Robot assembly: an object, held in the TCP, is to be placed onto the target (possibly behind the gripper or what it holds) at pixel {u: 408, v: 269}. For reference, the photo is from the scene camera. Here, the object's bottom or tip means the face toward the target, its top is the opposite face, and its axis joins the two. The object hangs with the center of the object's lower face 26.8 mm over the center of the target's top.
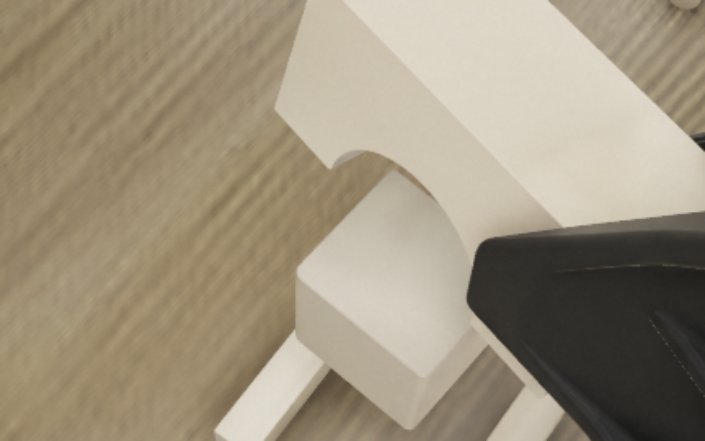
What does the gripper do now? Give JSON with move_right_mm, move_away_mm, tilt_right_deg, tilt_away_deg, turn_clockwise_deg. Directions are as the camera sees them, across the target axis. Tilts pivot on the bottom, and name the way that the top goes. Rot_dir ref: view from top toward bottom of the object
{"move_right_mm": -7.0, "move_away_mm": 0.8, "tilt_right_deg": -9, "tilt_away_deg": -12, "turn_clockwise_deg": -10}
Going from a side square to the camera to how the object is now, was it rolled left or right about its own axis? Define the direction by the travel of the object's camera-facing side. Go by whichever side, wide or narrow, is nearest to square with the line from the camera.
Left
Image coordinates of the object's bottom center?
(466, 210)
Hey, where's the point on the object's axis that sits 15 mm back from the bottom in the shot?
(499, 148)
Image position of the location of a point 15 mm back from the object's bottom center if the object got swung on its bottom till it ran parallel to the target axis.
(479, 161)
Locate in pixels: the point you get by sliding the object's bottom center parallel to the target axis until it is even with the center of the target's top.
(446, 282)
